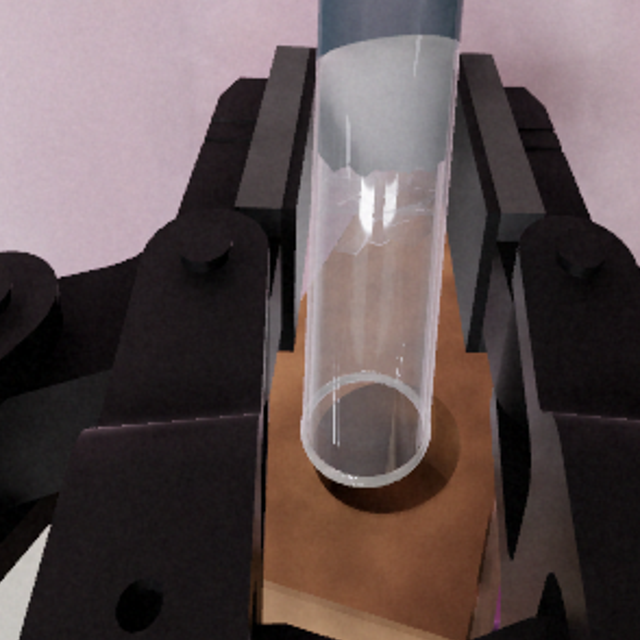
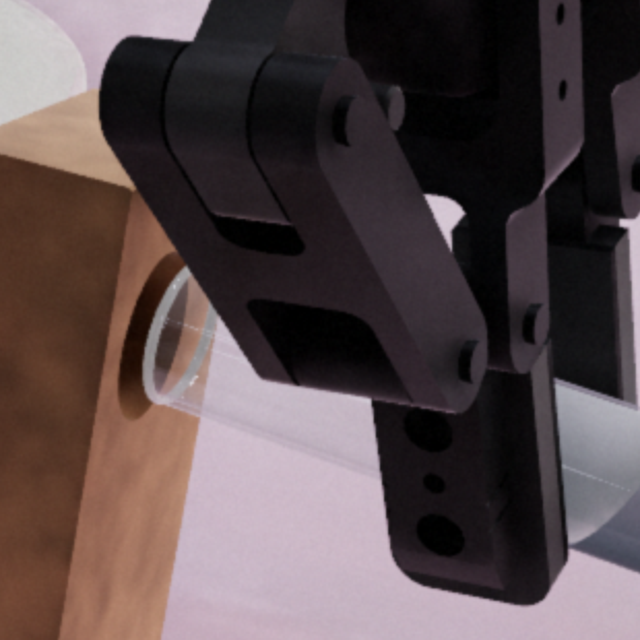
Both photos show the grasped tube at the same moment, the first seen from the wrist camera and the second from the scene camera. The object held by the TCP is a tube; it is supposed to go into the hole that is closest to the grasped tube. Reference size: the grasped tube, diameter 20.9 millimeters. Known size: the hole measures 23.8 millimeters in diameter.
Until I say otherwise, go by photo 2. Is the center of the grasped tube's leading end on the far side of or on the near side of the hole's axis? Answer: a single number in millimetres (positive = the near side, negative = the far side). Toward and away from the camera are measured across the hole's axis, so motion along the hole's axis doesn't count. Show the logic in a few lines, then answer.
Photo 2: leading end at (176, 330), hole at (153, 336)
Photo 1: leading end at (365, 429), hole at (386, 441)
Let g be the gap along the axis, d the offset away from photo 2's camera, and s the offset downward in photo 2
s ≈ -1.7 mm
In photo 2 it looks 2.8 mm out along the axis: 0.95 g + 0.31 d = 2.8
In photo 1 it looks -3.3 mm across the axis (right is positive): -0.78 d + 0.62 s = -3.3
Solving: g = 2.0 mm, d = 2.9 mm
Answer: -2.9
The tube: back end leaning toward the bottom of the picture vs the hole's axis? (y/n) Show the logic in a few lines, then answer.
Leading end at (176, 330)
50 mm back along its center line: (516, 447)
If it were straight, that would be at (526, 427)
The difference has a component of 21.4 px toward the bottom of the picture
At about 7.64 px/mm, that's 21.4 / 7.64 = 2.8 mm
Its back end leans asin(2.8 / 50) = 3° that way, so its leading end points toward the top of the picture
Answer: yes
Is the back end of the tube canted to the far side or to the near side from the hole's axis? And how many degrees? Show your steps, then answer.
Leading end at (176, 330)
50 mm back along its center line: (516, 447)
If it were straight, that would be at (526, 427)
The difference has a component of 3.6 px to the near side
At about 1.29 px/mm, that's 3.6 / 1.29 = 2.8 mm
Its back end leans asin(2.8 / 50) = 3° that way, so its leading end points to the far side
Answer: near side, 3 deg
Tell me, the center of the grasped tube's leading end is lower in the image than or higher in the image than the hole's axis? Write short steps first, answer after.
Leading end at (176, 330), hole at (153, 336)
Gap along the axis ≈ 2.0 mm
Pushed straight in, it lands at (163, 326)
Its miss has a component of 12.1 px toward the top of the picture
Scale that way ≈ 7.32 px/mm
Offset = 12.1 / 7.32 = 1.7 mm
Answer: higher
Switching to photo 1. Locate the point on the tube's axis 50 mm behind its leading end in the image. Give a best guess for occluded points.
(382, 142)
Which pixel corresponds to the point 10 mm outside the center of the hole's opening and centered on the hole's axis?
(385, 388)
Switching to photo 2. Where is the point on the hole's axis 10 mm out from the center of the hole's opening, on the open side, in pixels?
(221, 355)
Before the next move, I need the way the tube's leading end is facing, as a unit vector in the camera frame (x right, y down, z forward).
[-0.89, -0.31, 0.35]
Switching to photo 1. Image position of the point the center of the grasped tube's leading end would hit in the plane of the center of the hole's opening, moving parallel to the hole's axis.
(366, 439)
